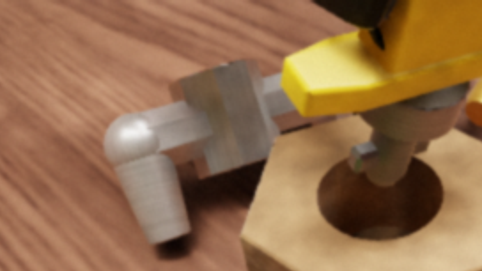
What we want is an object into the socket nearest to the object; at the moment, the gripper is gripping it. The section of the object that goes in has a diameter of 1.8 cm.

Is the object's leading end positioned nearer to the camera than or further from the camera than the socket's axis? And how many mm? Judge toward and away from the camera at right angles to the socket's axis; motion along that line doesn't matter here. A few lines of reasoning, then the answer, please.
Lower end at (381, 175), socket at (379, 193)
Gap along the axis ≈ 3.2 mm
Pushed straight in, it lands at (382, 187)
Its miss has a component of 5.5 px further from the camera
Scale that way ≈ 3.81 px/mm
Offset = 5.5 / 3.81 = 1.4 mm
=> Further, 1.4 mm

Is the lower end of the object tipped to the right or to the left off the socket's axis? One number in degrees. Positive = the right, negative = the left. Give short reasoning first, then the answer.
Lower end at (381, 175)
30 mm back along its center line: (423, 47)
If it were straight, that would be at (376, 35)
The difference has a component of 46.0 px to the right
At about 6.45 px/mm, that's 46.0 / 6.45 = 7.1 mm
Its top leans asin(7.1 / 30) = 14° that way, so its lower end points to the left
=> -14

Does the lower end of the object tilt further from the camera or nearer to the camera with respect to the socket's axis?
Further

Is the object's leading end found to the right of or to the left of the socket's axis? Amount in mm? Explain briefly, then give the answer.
Lower end at (381, 175), socket at (379, 193)
Gap along the axis ≈ 3.2 mm
Pushed straight in, it lands at (382, 187)
Its miss has a component of 2.5 px to the right
Scale that way ≈ 5.4 px/mm
Offset = 2.5 / 5.4 = 0.5 mm
=> Right, 0.5 mm

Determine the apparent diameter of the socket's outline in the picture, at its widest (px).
127 px

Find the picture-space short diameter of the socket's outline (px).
90 px

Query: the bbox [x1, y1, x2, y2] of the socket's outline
[316, 150, 443, 240]

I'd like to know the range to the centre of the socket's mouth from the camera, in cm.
15.6 cm

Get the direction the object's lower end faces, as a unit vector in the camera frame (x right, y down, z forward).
[-0.18, 0.58, 0.79]

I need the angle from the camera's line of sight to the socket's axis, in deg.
45°

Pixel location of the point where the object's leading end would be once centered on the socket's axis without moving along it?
(379, 180)

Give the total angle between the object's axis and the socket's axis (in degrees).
14°
